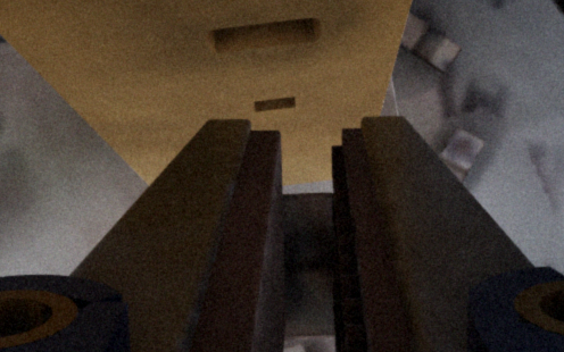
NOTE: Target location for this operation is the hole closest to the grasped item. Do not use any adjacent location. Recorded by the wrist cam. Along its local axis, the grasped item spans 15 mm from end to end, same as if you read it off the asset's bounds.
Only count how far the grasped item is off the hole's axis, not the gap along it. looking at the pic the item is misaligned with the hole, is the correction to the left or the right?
to the left

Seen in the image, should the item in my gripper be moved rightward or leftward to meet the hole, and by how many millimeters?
Leftward, 2.3 mm

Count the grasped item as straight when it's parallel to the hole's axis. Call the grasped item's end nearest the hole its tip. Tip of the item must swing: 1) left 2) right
1

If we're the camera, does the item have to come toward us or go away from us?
toward us

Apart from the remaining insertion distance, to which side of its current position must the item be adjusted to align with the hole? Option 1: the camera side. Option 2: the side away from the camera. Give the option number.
1
